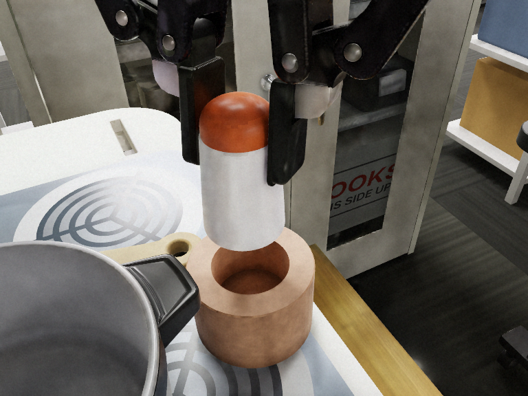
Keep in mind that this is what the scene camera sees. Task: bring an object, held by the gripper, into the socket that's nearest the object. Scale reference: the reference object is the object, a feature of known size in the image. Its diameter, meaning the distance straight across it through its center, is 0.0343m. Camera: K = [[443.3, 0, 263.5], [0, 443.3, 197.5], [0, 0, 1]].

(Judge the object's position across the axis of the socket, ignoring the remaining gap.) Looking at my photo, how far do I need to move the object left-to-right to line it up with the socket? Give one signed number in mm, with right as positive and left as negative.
+1 mm
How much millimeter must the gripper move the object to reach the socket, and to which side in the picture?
1 mm to the right
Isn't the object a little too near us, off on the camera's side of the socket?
No
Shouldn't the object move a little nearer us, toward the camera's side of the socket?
Yes
